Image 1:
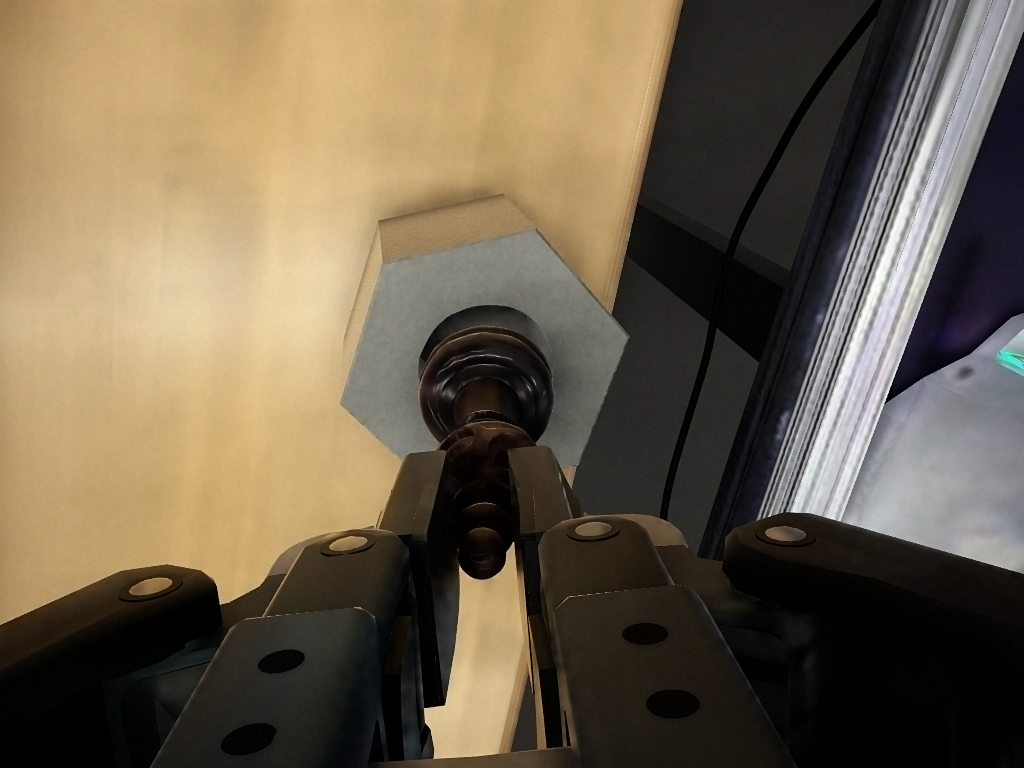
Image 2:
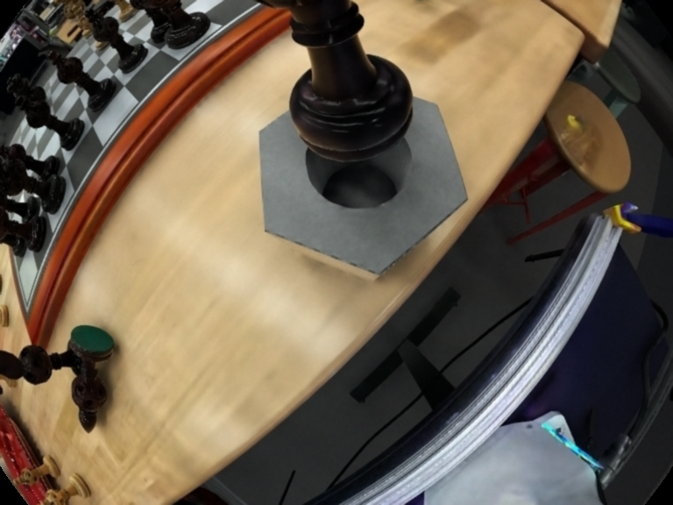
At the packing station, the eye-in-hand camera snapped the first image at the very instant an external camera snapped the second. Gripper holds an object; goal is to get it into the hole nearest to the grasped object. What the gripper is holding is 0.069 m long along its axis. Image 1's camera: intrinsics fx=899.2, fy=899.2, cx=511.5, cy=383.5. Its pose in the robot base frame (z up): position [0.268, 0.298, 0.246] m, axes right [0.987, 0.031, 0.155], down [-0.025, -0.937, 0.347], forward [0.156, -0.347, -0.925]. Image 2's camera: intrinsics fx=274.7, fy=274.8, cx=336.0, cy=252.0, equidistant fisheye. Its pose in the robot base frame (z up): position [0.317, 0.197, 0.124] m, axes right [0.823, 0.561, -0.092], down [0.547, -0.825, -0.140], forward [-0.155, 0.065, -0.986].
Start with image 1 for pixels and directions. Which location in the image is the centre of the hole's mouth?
x=486, y=370
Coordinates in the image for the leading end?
x=486, y=386
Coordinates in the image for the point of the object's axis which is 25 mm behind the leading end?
x=486, y=435
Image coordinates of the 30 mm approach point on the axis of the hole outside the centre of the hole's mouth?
x=506, y=420
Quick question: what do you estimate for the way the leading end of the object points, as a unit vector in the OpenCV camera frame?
[-0.02, -0.37, 0.93]
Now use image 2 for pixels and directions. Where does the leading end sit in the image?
x=354, y=115
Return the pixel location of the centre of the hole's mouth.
x=358, y=157
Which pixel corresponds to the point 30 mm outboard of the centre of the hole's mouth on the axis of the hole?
x=354, y=89
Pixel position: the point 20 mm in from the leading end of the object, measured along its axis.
x=336, y=52
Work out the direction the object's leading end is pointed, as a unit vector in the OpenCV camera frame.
[0.22, 0.19, 0.96]
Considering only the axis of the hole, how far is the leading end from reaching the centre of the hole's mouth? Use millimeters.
16.7 mm
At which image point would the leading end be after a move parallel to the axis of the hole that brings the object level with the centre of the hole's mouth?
x=356, y=148
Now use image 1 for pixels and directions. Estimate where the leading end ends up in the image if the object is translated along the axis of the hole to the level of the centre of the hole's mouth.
x=477, y=360
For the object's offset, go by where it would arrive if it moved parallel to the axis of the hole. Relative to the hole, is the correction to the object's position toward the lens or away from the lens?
Away from the lens
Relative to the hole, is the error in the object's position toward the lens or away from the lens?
Toward the lens
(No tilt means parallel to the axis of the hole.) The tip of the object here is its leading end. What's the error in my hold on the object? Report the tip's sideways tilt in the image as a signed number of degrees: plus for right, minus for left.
8°
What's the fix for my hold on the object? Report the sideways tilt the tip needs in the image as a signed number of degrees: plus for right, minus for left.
-8°
